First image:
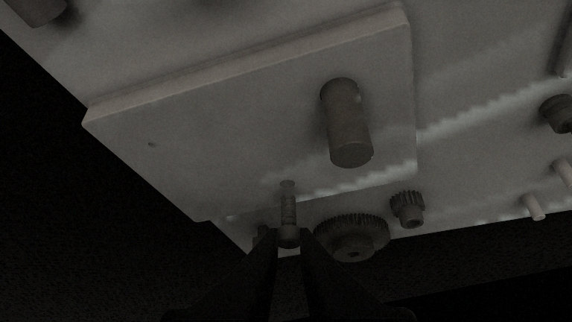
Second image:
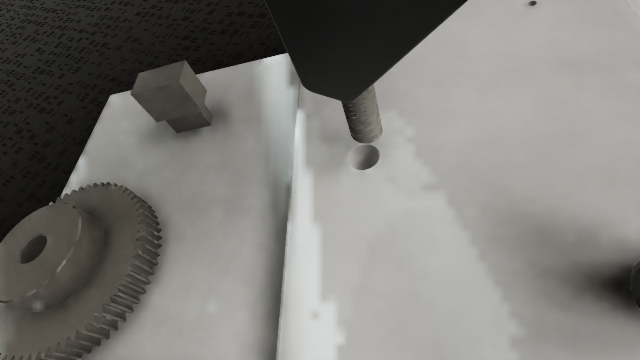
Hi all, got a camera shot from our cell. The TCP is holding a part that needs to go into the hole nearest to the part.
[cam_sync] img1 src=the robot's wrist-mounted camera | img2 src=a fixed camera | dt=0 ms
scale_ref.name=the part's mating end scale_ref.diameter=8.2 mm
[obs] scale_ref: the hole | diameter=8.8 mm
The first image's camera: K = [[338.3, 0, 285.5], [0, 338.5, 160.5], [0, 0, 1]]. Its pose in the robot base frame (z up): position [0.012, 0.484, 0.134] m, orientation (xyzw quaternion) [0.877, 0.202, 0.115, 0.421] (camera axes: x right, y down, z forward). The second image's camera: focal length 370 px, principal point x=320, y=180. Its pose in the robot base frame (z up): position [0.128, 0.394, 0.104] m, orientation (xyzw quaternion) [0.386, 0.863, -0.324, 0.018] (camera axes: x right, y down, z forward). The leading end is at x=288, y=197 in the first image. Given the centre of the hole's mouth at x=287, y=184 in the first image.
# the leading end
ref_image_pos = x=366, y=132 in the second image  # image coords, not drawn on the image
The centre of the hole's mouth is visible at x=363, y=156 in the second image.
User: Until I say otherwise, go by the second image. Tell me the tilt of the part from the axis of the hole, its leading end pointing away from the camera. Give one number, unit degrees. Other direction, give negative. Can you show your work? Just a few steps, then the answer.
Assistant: If it were straight, the part would be seen about 42° from end-on
It's seen about 43° from end-on
Its back end leans 43 - 42 = 1° further from the camera, so its leading end points nearer to the camera
=> -1
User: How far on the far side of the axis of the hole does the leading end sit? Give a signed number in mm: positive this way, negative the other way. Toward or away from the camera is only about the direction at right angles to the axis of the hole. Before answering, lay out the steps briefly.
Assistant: The second image: leading end at x=366, y=132, hole at x=363, y=156
The first image: leading end at x=288, y=197, hole at x=287, y=184
Let g be the gap along the axis, d the offset away from the second image's camera, and s the offset to the right in the second image
s ≈ 2.7 mm
In the second image it looks 5.8 mm out along the axis: 0.62 g + 0.78 d - 0.02 s = 5.8
In the first image it looks 0.2 mm across the axis (right is positive): -0.89 d - 0.46 s = 0.2
Solving: g = 11.5 mm, d = -1.6 mm
=> -1.6
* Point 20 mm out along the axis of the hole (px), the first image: x=288, y=213
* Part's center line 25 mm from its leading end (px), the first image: x=288, y=238
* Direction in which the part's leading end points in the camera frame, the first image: [-0.01, -0.77, 0.63]
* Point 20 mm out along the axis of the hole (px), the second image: x=348, y=108
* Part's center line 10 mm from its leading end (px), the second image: x=360, y=104
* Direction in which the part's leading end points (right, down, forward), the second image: [0.26, 0.56, 0.79]
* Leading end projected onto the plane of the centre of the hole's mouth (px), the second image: x=374, y=158
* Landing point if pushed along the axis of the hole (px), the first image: x=287, y=181
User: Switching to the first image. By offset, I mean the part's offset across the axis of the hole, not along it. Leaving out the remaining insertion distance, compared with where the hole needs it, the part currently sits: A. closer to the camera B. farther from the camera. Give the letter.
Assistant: A
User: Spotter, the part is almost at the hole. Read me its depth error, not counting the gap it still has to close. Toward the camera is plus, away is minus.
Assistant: +3.2 mm
